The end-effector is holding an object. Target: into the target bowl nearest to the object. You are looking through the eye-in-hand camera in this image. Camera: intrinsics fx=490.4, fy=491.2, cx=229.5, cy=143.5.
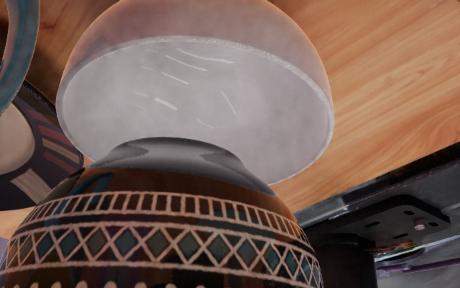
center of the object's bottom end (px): (176,166)
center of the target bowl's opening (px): (196,133)
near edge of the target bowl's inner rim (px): (206,43)
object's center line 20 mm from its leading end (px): (172,215)
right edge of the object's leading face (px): (245,171)
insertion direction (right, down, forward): [0.04, -0.85, 0.53]
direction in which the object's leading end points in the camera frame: [0.04, -0.90, 0.43]
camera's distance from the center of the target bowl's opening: 21.3 cm
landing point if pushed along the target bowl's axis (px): (181,120)
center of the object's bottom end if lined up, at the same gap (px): (192,178)

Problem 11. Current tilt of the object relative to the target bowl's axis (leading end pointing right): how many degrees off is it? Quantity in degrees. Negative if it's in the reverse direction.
-1

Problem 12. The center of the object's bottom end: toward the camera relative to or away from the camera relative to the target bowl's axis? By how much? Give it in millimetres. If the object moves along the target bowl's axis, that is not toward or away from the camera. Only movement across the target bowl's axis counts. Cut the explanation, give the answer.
9.5 mm toward

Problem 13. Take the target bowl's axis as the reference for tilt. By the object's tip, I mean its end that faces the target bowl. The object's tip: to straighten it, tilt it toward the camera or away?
Away, by 6°.

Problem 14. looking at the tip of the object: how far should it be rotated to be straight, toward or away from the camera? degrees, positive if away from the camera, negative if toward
+6°

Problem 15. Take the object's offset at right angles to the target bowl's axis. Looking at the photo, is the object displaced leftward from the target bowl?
Yes

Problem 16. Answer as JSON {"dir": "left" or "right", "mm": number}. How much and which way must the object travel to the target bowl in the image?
{"dir": "right", "mm": 6.7}
